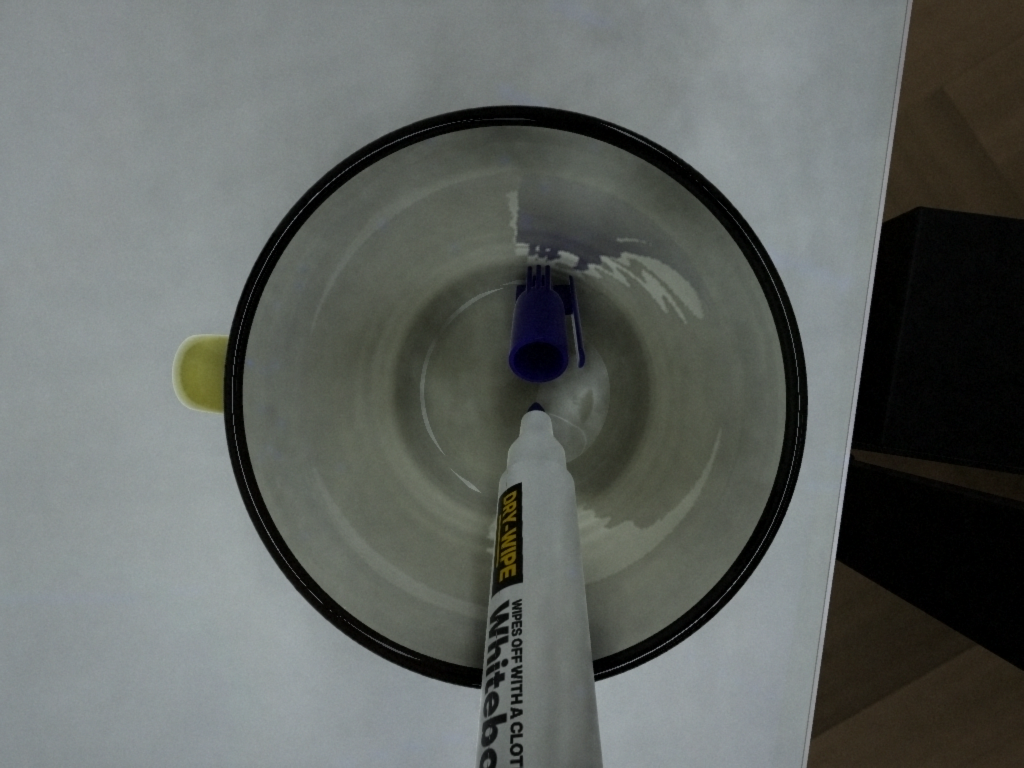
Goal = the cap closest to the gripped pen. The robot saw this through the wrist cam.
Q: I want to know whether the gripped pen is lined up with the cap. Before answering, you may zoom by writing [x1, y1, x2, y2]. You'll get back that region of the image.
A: [420, 260, 660, 500]
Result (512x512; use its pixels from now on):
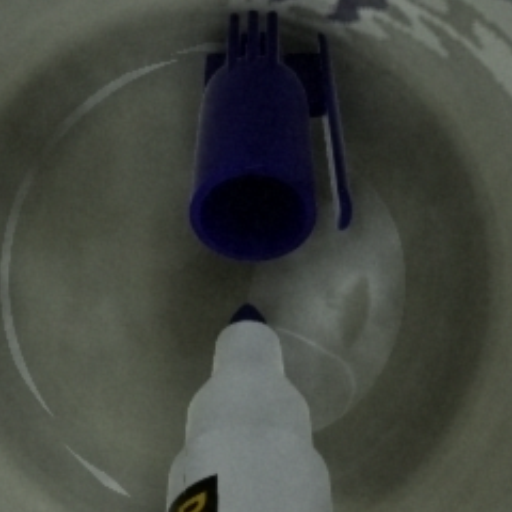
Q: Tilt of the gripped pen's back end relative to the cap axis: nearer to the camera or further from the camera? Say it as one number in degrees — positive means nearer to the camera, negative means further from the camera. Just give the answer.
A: 11
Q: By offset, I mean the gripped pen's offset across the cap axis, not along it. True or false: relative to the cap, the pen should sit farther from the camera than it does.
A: False
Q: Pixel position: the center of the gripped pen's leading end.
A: (247, 308)
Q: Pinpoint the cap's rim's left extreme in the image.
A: (199, 216)
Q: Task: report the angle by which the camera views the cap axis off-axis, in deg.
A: 41 deg
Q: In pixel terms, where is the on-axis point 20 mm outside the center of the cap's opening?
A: (251, 337)
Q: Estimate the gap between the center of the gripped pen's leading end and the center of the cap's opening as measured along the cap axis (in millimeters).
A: 10.7 mm
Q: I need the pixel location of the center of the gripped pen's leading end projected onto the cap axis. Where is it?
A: (251, 277)
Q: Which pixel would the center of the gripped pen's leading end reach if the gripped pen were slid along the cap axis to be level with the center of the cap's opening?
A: (248, 247)
